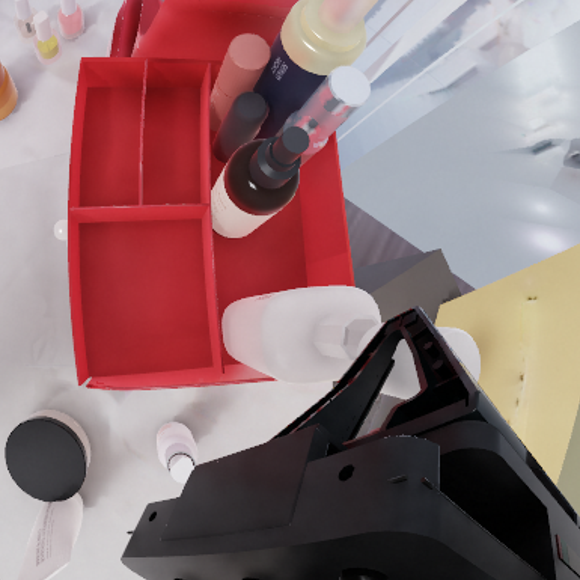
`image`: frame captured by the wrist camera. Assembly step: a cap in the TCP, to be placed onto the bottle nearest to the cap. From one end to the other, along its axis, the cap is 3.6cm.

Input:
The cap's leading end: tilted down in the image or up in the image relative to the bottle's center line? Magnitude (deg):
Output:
up, 1 deg

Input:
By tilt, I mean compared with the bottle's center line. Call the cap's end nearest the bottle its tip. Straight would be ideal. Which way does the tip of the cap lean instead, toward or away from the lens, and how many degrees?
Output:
Toward the lens, 6°
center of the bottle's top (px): (363, 337)
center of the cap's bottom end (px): (386, 357)
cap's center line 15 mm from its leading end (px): (411, 362)
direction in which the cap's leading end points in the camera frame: [-0.55, 0.09, 0.83]
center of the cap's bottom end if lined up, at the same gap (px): (389, 339)
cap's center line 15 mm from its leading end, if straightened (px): (408, 360)
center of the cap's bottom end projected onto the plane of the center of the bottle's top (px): (359, 353)
